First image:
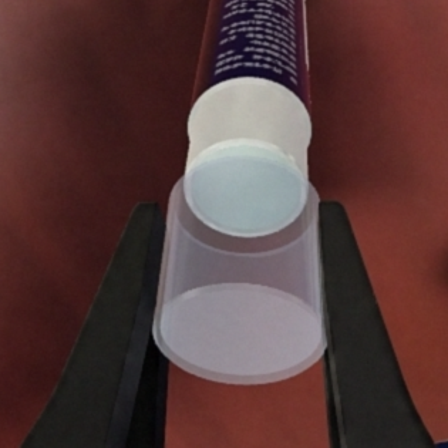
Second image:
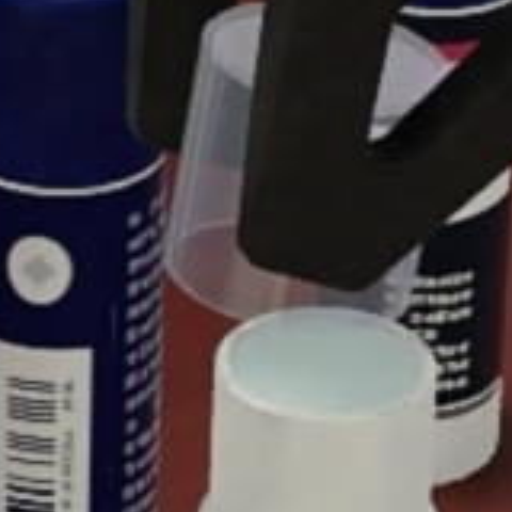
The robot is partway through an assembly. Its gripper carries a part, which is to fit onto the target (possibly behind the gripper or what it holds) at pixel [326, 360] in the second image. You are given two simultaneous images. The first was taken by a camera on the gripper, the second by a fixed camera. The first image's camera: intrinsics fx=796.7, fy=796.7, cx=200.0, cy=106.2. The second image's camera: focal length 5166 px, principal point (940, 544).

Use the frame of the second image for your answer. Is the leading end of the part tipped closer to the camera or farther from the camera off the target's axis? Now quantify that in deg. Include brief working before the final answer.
Leading end at (287, 276)
10 mm back along its center line: (304, 187)
If it were straight, that would be at (290, 189)
The difference has a component of 3.7 px farther from the camera
At about 4.91 px/mm, that's 3.7 / 4.91 = 0.8 mm
Its back end leans asin(0.8 / 10) = 5° that way, so its leading end points closer to the camera
=> 5° closer
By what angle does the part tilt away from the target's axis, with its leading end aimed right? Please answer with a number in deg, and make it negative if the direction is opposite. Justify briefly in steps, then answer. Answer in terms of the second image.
Leading end at (287, 276)
10 mm back along its center line: (304, 187)
If it were straight, that would be at (290, 189)
The difference has a component of 13.6 px right
At about 10.16 px/mm, that's 13.6 / 10.16 = 1.3 mm
Its back end leans asin(1.3 / 10) = 7° that way, so its leading end points left
=> -7
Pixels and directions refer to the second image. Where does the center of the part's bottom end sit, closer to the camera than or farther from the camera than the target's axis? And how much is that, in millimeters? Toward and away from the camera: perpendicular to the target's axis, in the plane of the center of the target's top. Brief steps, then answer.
The second image: leading end at (287, 276), target at (326, 360)
The first image: leading end at (244, 209), target at (245, 191)
Let g be the gap along the axis, d the offset away from the second image's camera, and s the offset to the right in the second image
s ≈ -4.3 mm
In the second image it looks 8.2 mm out along the axis: 0.86 g + 0.51 d = 8.2
In the first image it looks 0.0 mm across the axis (right is positive): 0.94 d - 0.35 s = 0.0
Solving: g = 10.5 mm, d = -1.6 mm
=> 1.6 mm closer
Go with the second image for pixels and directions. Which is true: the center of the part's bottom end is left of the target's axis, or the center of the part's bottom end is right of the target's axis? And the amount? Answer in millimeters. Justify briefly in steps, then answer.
Leading end at (287, 276), target at (326, 360)
Gap along the axis ≈ 10.5 mm
Pushed straight on, it lands at (283, 366)
Its miss has a component of 43.0 px left
Scale that way ≈ 9.94 px/mm
Offset = 43.0 / 9.94 = 4.3 mm
=> 4.3 mm left
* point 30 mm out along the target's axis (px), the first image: (237, 317)
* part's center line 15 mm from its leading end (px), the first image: (241, 283)
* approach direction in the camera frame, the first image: [0.09, -0.53, 0.84]
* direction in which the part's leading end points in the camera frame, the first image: [0.07, -0.66, 0.75]
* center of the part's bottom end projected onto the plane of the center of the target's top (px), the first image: (246, 170)
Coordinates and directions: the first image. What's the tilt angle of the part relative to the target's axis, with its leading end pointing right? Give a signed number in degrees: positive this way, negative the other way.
-1
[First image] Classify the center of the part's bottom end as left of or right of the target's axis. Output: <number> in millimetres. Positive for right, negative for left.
0.0
